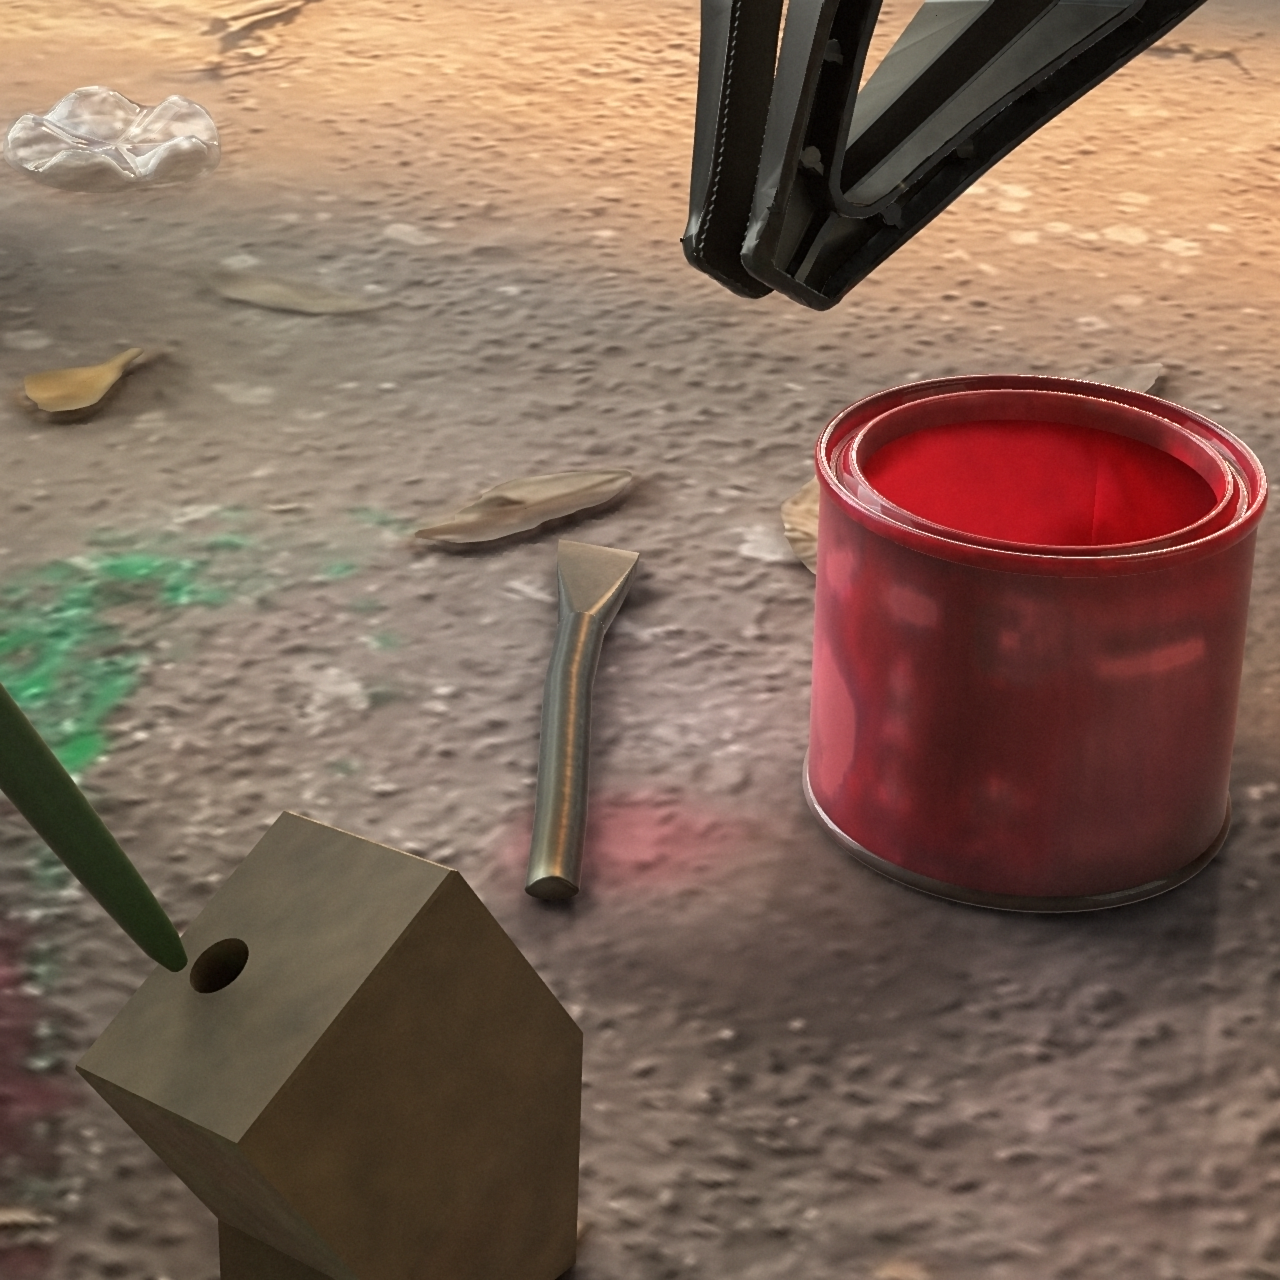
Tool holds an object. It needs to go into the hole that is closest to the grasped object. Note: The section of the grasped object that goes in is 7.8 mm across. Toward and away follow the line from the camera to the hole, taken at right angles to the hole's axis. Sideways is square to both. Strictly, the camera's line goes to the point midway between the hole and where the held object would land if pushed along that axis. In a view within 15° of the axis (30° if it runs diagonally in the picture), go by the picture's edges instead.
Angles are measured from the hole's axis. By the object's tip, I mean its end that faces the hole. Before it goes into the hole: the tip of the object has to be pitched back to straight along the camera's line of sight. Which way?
Toward the lens
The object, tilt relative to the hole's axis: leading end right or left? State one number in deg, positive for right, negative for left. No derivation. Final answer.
-3
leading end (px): (178, 963)
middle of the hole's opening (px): (219, 965)
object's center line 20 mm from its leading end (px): (110, 877)
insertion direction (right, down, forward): [0.44, 0.66, 0.61]
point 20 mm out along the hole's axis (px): (141, 877)
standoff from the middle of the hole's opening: 3.8 mm
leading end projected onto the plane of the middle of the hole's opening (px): (192, 979)
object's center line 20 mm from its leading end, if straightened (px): (99, 875)
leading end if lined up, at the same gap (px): (204, 949)
